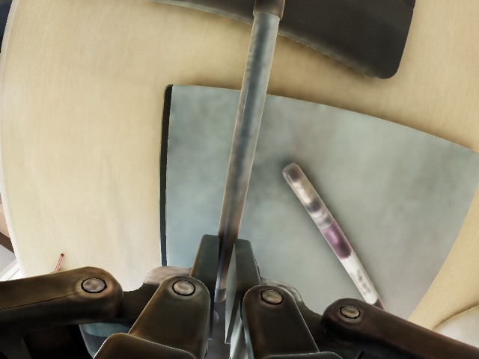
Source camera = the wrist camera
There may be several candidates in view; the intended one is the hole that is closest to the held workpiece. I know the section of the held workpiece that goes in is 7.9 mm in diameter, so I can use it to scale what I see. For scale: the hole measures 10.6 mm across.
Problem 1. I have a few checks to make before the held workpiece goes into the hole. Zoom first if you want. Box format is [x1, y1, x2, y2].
[170, 210, 300, 340]
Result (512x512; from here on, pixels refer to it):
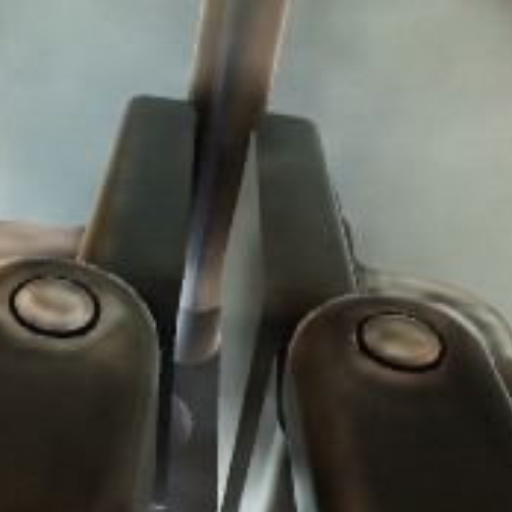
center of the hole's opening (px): [151, 423]
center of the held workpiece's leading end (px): [184, 344]
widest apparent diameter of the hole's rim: 80 px
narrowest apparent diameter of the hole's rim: 71 px
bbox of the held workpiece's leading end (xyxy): [150, 319, 217, 369]
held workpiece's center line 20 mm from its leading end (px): [205, 224]
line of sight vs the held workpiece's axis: 41°
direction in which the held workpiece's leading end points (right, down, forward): [-0.17, 0.92, 0.35]
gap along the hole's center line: 18.7 mm
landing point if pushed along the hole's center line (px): [191, 402]
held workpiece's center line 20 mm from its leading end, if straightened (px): [175, 258]
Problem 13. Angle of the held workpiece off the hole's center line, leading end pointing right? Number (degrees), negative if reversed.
-11
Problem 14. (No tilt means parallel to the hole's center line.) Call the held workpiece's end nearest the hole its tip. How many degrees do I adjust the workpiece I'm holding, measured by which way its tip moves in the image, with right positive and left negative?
11°
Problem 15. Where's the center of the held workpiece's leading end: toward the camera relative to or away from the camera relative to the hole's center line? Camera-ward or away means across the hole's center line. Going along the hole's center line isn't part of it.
away
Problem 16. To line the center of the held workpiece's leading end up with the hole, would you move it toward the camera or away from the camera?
toward
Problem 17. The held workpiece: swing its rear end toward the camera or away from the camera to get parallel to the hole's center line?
toward
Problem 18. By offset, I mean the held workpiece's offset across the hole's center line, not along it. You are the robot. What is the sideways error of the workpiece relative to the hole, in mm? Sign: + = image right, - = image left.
+5.6 mm
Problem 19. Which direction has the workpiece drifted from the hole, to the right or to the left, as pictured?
It has drifted to the right.
